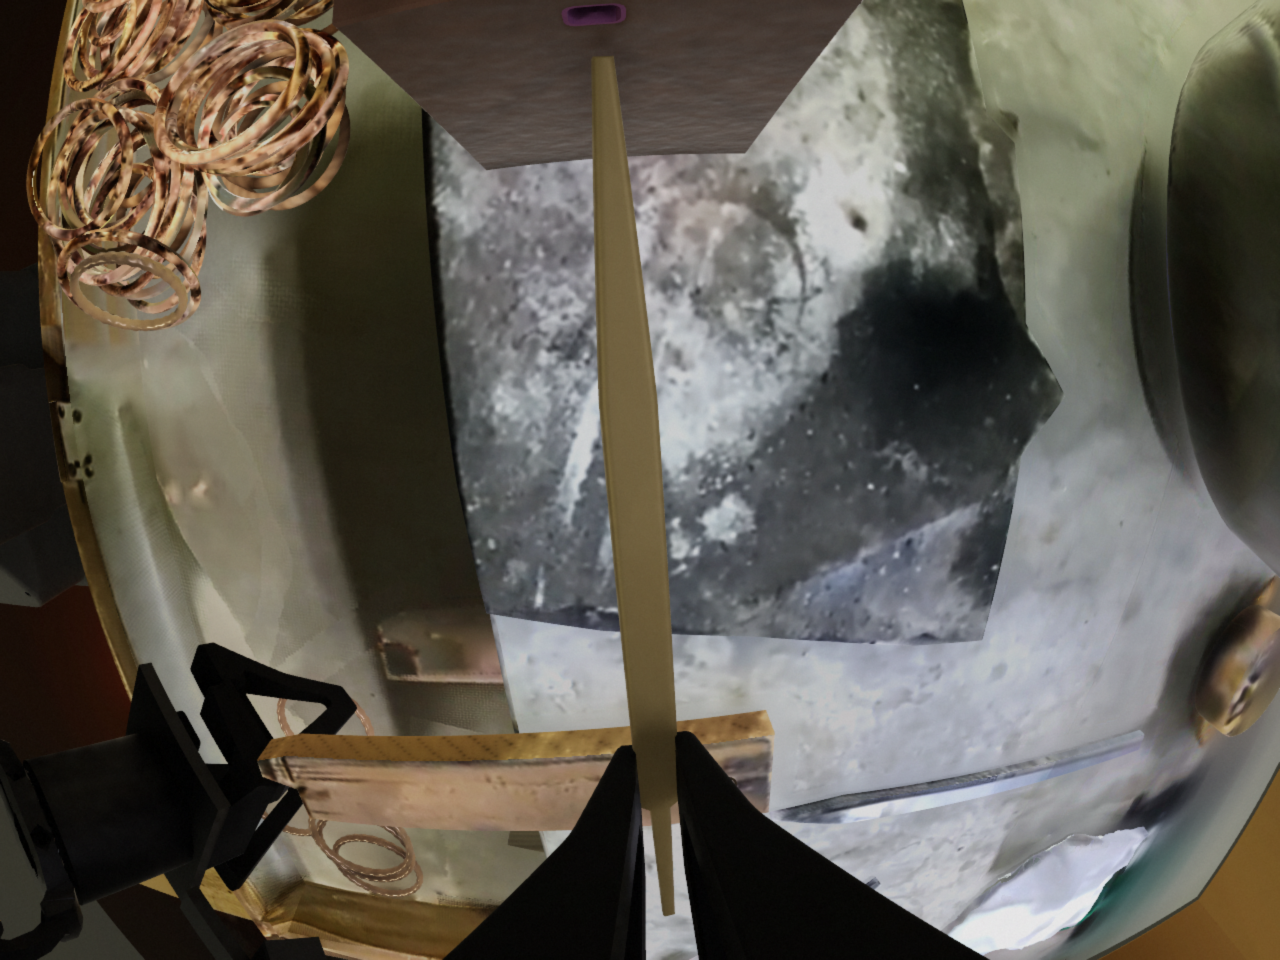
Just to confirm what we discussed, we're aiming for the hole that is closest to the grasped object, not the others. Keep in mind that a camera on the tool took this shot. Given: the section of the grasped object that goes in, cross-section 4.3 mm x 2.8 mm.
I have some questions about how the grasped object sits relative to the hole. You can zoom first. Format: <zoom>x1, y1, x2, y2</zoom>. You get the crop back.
<zoom>400, 0, 760, 360</zoom>
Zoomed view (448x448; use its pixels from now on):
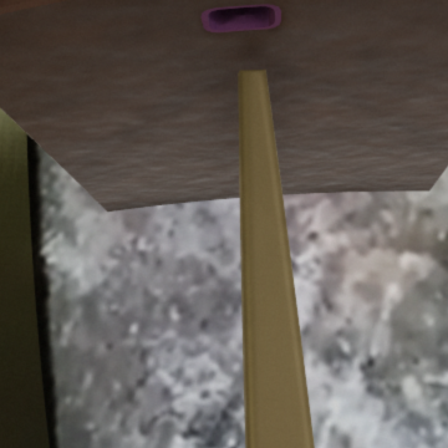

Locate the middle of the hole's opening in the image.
(241,18)

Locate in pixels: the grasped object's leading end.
(251,71)

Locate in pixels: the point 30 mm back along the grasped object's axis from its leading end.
(274,378)

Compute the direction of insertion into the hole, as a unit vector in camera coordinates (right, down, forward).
[-0.06, -0.96, -0.26]

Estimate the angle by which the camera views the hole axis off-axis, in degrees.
61 degrees

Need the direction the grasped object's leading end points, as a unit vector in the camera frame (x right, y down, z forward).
[-0.07, -0.91, -0.40]

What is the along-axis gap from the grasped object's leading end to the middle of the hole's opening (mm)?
1.8 mm

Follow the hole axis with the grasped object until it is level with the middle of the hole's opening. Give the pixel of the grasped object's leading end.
(251,55)

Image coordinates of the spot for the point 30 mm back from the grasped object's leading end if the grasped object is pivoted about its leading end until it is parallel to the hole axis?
(270,381)

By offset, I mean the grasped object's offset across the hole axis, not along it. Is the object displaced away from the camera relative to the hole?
Yes

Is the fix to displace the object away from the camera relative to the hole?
No

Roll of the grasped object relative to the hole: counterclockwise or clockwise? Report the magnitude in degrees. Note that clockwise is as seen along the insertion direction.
clockwise, 11 degrees

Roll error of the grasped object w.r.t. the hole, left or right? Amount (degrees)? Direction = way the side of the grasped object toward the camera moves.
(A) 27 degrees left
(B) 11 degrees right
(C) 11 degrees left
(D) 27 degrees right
B

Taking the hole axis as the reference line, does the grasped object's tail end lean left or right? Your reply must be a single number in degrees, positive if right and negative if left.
1

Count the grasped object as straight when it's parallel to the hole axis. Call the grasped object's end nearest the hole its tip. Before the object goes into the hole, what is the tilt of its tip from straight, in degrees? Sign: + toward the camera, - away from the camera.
+8°
